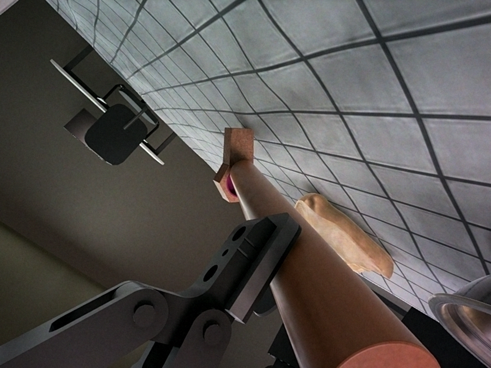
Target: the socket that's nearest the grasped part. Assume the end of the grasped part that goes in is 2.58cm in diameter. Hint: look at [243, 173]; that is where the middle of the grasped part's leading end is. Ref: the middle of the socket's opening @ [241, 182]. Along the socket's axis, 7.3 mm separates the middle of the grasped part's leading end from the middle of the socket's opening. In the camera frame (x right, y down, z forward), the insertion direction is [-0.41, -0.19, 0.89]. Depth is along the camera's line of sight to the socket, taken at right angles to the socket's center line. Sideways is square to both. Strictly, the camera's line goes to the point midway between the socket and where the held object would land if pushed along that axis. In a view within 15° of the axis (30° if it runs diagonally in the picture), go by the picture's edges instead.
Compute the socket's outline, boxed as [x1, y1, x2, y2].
[227, 168, 254, 196]
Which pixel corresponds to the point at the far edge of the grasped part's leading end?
[255, 179]
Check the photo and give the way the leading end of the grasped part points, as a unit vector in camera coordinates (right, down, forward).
[-0.12, -0.21, 0.97]
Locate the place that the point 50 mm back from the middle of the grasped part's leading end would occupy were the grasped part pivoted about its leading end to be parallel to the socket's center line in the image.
[269, 183]
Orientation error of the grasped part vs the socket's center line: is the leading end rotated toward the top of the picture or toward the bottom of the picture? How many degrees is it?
Up, 8°
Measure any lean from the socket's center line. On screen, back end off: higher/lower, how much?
Lower, 8°
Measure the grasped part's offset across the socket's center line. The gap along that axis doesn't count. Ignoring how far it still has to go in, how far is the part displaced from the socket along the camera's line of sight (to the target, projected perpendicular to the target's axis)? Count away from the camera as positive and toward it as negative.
-4.5 mm
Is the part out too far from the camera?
No
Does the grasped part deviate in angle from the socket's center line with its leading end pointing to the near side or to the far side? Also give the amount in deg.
Far side, 16°
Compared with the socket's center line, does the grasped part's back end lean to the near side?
Yes
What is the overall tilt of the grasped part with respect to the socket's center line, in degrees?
17°
